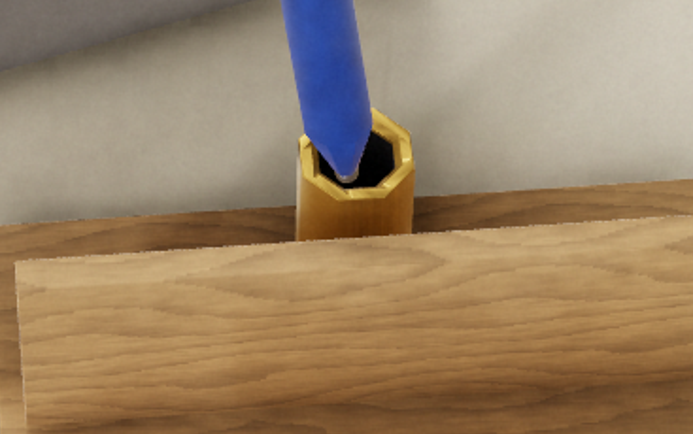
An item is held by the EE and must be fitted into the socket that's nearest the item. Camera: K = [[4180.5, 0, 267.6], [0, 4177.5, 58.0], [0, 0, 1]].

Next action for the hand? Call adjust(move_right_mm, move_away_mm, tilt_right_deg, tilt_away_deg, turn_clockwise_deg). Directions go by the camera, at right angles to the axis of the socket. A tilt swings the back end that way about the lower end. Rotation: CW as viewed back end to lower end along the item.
adjust(1.2, 6.7, 7, 0, 0)
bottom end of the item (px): (348, 178)
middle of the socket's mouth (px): (356, 153)
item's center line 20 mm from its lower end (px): (333, 96)
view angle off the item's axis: 37 deg
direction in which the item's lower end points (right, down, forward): [0.12, 0.61, 0.78]
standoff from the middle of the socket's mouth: 3 mm
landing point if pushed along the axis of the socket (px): (347, 189)
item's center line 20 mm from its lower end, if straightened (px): (350, 97)
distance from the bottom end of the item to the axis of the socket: 7 mm
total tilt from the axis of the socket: 7 deg
